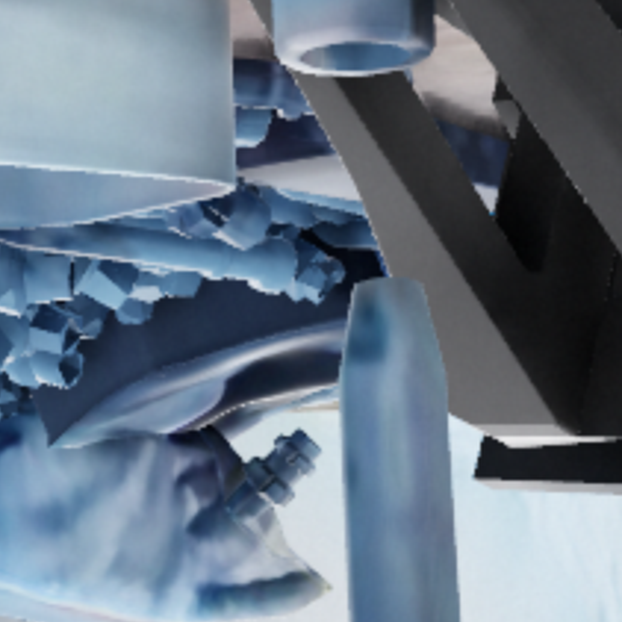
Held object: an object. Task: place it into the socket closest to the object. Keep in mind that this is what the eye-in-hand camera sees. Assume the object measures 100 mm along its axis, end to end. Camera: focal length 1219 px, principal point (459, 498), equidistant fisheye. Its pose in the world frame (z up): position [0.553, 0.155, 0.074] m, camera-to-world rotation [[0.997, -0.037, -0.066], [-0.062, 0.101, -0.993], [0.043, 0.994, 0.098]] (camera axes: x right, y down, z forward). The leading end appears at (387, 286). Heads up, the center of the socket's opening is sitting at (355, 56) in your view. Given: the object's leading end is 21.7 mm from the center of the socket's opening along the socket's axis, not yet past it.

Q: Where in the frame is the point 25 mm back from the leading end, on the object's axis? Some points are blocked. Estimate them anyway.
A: (400, 543)
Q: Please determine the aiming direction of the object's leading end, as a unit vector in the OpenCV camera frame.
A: [-0.06, -0.99, 0.09]
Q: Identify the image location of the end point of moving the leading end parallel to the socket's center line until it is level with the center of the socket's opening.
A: (378, 71)
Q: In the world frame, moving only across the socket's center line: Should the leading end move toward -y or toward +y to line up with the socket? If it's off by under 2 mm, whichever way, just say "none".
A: +y
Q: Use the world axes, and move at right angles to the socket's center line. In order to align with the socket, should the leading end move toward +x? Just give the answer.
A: No
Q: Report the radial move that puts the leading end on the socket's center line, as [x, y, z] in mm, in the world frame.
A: [-1.5, 6.2, 0.0]
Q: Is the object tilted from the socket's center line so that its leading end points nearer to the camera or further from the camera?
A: Further
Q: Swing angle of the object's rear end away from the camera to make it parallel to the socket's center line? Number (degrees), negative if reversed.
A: 11
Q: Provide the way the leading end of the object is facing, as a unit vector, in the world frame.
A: [-0.03, -0.19, -0.98]
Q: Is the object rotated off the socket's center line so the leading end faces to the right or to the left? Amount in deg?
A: 0°
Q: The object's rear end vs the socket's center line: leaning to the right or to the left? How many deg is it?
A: 0°
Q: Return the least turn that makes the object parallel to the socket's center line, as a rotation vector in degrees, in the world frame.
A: [11, -2, 0]
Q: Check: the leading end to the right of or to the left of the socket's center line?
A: Right
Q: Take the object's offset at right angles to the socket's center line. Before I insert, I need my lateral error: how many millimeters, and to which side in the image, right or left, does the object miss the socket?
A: 2 mm, right
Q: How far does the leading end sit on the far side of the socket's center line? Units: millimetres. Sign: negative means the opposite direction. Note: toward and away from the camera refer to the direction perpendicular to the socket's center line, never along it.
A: 6
